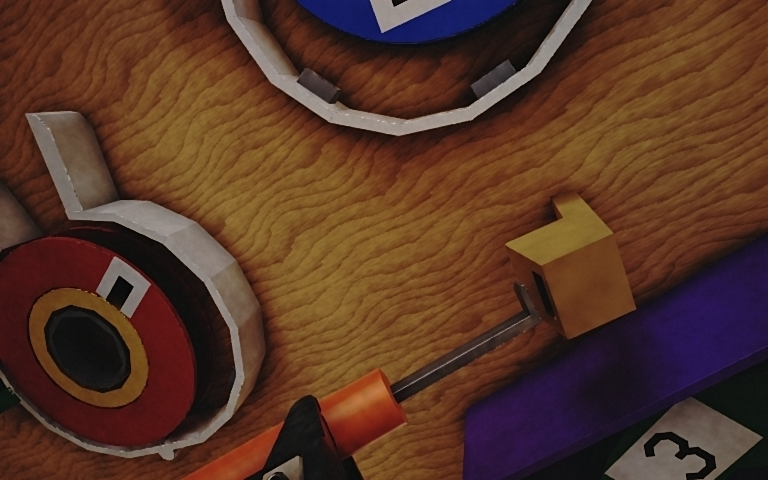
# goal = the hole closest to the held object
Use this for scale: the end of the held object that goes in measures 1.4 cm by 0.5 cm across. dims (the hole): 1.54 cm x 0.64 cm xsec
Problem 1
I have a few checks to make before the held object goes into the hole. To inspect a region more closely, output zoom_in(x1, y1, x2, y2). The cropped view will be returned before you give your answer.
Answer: zoom_in(360, 180, 610, 430)
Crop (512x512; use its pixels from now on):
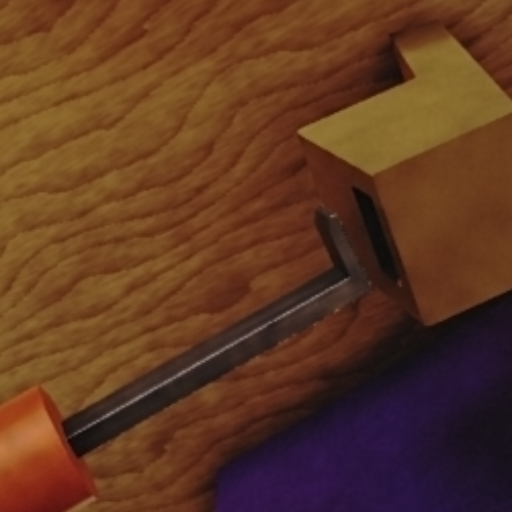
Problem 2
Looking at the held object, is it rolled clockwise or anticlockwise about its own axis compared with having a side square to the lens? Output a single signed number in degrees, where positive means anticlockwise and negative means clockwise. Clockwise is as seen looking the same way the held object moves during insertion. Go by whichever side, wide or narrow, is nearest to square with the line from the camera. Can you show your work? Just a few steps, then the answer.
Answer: Across its leading end, its midline runs from (330, 207) to (366, 284)
Square to the camera, that would run from (322, 205) to (375, 288)
So it's rolled about 30° clockwise
Final answer: -30
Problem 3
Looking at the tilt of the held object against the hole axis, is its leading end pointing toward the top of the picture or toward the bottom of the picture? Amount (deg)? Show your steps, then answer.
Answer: Leading end at (348, 246)
50 mm back along its center line: (53, 414)
If it were straight, that would be at (39, 384)
The difference has a component of 32.6 px toward the bottom of the picture
At about 7.09 px/mm, that's 32.6 / 7.09 = 4.6 mm
Its rear end leans asin(4.6 / 50) = 5° that way, so its leading end points toward the top of the picture
Final answer: up, 5 deg
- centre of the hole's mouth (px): (376, 236)
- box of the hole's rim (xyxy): [351, 185, 402, 288]
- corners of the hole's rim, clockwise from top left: (351, 185), (370, 197), (402, 288), (382, 272)
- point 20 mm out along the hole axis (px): (255, 290)
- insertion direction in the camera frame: [0.91, -0.40, 0.02]
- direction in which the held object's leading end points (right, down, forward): [0.87, -0.48, 0.04]
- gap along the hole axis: 5.0 mm
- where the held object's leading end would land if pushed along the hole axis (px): (379, 232)
